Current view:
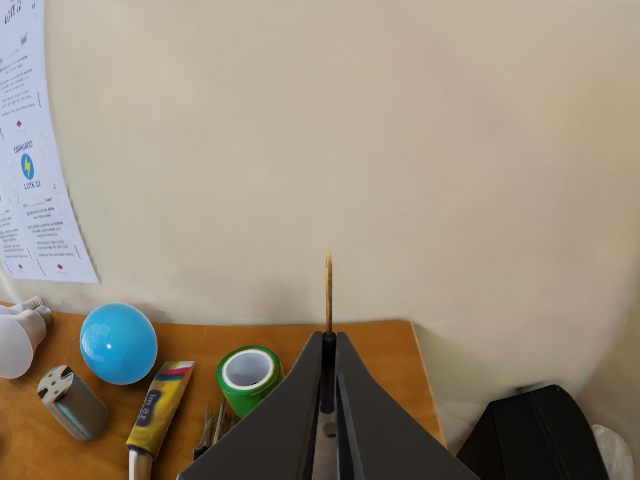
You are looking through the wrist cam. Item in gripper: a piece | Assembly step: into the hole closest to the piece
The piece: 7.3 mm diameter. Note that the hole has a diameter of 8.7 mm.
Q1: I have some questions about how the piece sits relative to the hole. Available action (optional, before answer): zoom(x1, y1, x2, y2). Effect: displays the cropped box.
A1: zoom(270, 370, 370, 470)
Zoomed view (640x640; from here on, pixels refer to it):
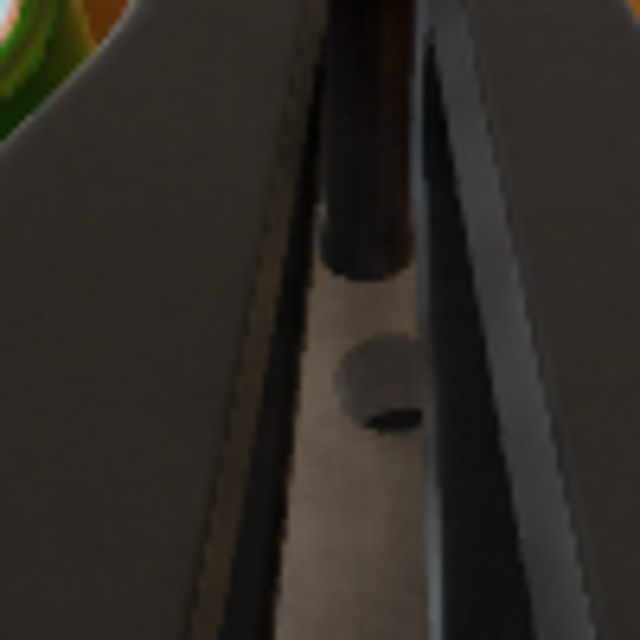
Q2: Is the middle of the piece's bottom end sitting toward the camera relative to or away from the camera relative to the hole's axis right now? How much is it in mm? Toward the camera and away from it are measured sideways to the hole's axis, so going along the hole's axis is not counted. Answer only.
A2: Away, 5.7 mm
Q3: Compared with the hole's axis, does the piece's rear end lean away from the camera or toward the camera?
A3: Away
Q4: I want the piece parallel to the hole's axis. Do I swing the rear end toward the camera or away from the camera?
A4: Toward
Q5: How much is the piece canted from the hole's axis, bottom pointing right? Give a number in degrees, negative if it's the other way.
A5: -5.7
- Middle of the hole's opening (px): (391,382)
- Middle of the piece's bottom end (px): (366,248)
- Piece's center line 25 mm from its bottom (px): (371,26)
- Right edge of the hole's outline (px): (450,373)
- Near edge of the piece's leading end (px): (373,288)
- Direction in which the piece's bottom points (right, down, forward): [0.00, 0.93, 0.37]
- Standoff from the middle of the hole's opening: 11.5 mm
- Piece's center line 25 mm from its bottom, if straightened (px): (335,50)
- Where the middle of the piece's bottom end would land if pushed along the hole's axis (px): (378,321)
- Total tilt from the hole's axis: 6.9 deg
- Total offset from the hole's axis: 5.7 mm
